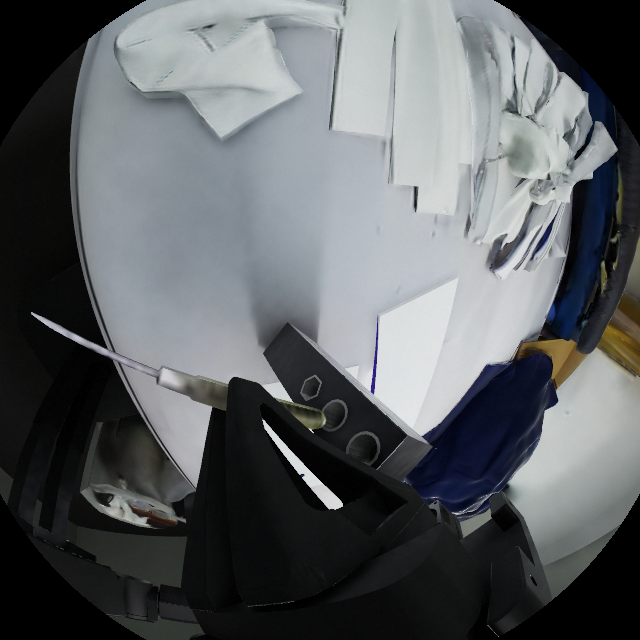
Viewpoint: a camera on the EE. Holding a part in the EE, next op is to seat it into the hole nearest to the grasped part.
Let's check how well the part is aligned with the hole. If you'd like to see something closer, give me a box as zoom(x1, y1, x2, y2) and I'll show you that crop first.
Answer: zoom(260, 360, 360, 460)
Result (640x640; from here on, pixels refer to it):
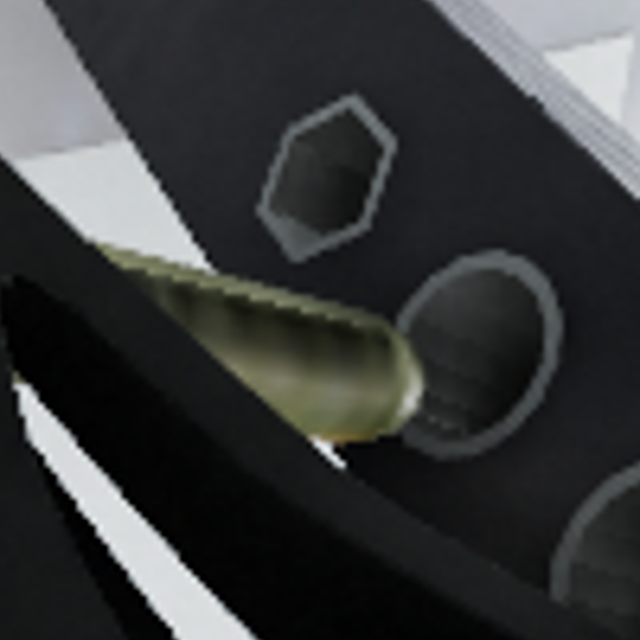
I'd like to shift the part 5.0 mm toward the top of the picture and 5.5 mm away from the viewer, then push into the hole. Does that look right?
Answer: No. That move goes the wrong way. Tilt the part's tail end 7° toward the top of the picture and 4° away from the viewer, pivoting on its leading end. Shift the part 5.0 mm toward the top of the picture and 5.5 mm toward the viewer. Then slide it straight in.
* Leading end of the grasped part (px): x=391, y=384
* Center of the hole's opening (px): x=468, y=353
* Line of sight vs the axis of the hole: 41°
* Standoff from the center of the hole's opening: 1.1 mm
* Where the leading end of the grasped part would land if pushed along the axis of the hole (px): x=399, y=388
